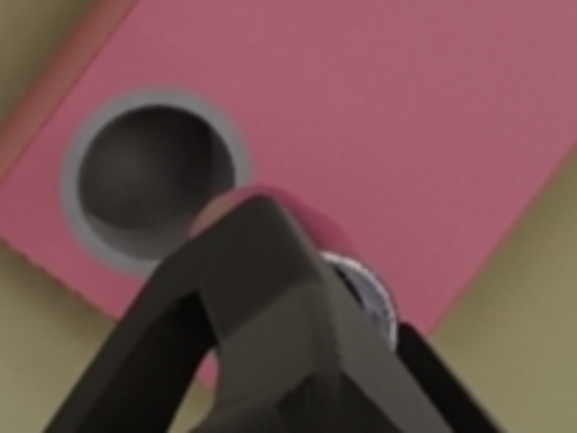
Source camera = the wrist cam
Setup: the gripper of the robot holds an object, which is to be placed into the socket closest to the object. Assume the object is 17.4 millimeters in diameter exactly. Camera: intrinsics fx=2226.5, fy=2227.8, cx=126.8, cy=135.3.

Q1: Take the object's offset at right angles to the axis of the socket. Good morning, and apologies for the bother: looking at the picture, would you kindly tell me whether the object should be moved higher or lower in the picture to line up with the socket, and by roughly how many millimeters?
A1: Higher, by 1.7 mm
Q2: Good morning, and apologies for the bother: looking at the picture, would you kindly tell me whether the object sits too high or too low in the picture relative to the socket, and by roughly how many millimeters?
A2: Too low, by 1.7 mm
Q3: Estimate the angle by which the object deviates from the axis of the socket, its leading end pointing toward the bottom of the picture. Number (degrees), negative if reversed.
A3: -5.3
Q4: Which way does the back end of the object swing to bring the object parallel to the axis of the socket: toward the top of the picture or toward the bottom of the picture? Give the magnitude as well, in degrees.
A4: up, 5.3 degrees
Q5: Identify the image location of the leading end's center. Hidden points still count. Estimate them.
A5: (253, 249)
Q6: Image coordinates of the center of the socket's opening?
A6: (156, 183)
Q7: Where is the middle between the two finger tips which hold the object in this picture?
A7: (291, 299)
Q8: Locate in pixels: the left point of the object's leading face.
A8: (185, 252)
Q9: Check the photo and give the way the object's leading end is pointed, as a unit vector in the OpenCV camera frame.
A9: [-0.15, -0.29, 0.95]
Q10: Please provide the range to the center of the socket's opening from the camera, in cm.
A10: 25.3 cm
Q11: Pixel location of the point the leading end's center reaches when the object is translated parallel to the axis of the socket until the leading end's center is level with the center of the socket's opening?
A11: (212, 196)
